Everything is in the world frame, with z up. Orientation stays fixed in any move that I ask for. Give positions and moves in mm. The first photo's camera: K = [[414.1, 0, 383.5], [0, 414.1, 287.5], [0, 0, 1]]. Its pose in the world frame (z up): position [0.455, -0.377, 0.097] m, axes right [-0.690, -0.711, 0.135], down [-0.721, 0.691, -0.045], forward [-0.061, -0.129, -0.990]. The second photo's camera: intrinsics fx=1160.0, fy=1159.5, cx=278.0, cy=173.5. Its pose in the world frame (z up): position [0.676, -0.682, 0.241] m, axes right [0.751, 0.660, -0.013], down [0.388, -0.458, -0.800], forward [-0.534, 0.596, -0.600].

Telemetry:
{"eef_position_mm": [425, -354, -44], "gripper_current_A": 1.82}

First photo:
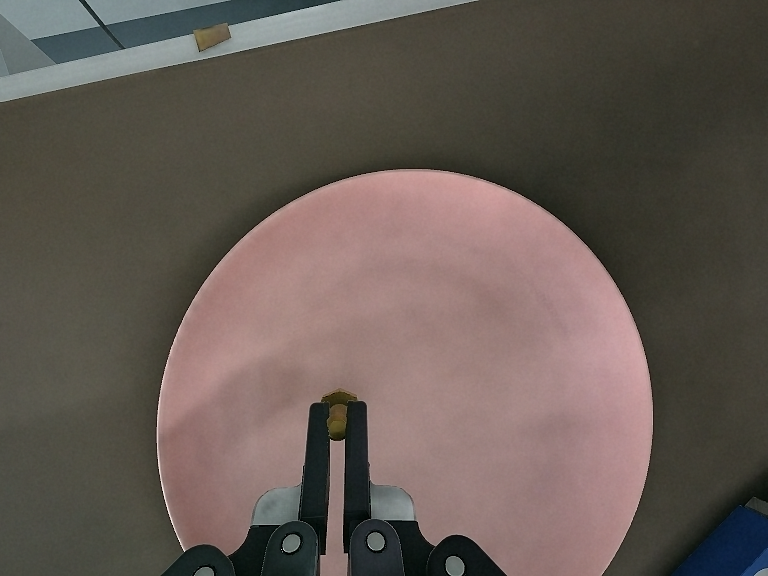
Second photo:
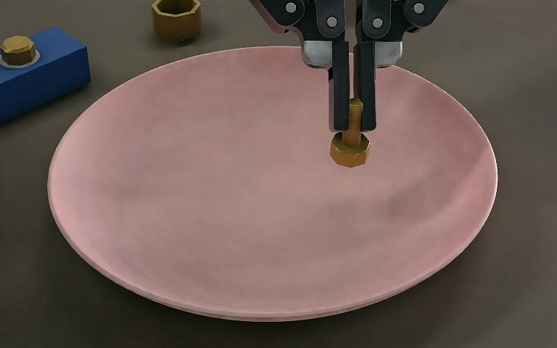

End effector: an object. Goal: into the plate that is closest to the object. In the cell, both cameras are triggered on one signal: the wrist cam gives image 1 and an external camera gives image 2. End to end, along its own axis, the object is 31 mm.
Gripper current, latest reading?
1.82 A
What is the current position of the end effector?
[425, -354, -44]
